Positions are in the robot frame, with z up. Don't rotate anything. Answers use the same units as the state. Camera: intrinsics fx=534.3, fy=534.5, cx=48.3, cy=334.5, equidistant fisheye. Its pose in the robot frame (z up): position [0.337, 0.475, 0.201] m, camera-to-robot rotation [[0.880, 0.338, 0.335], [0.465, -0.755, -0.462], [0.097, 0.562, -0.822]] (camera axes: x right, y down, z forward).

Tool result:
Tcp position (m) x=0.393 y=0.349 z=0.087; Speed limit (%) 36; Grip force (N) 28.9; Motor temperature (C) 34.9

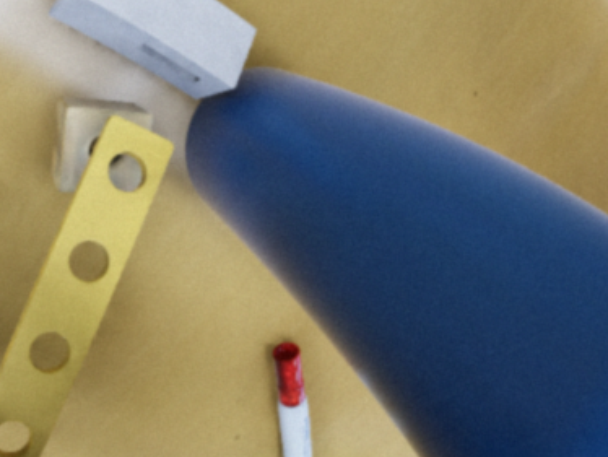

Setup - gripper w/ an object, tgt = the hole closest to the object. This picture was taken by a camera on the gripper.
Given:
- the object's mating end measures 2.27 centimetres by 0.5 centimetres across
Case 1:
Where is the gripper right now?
x=0.393 y=0.349 z=0.087
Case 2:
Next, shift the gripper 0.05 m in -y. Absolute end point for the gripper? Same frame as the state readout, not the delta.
x=0.393 y=0.299 z=0.087
